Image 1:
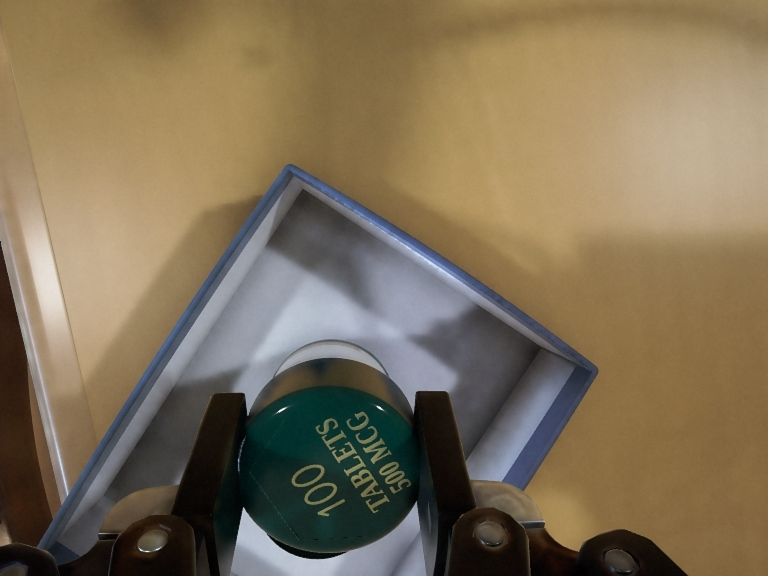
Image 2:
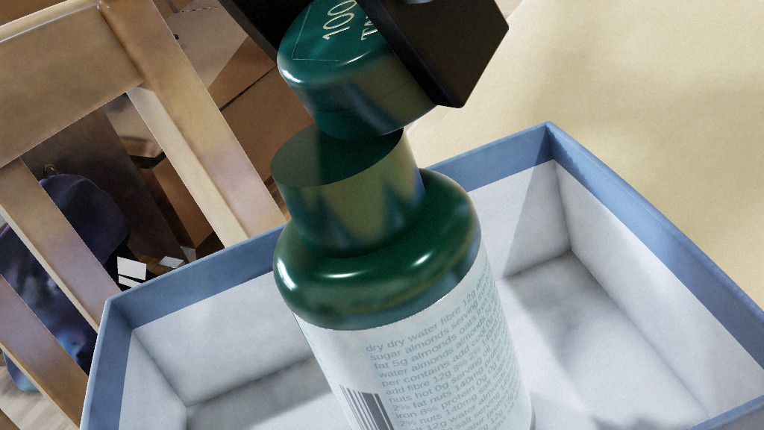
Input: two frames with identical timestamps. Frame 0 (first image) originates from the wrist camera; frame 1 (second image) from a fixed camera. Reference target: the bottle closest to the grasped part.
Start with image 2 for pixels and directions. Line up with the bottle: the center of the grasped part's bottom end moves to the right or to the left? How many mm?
left, 16.8 mm
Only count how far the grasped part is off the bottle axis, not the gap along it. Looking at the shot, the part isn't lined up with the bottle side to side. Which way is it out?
Right
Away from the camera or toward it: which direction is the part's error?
Away from the camera.
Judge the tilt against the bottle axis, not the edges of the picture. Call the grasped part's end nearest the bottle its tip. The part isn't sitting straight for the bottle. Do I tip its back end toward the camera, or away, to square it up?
Away
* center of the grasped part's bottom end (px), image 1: (331, 433)
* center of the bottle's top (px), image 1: (318, 498)
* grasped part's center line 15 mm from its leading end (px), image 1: (329, 469)
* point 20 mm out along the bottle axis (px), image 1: (313, 535)
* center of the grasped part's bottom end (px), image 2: (392, 77)
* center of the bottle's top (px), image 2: (336, 145)
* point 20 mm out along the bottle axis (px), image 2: (303, 63)
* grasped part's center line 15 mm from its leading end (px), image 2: (361, 24)
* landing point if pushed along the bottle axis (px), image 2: (400, 104)
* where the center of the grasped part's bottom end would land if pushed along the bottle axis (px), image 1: (332, 425)
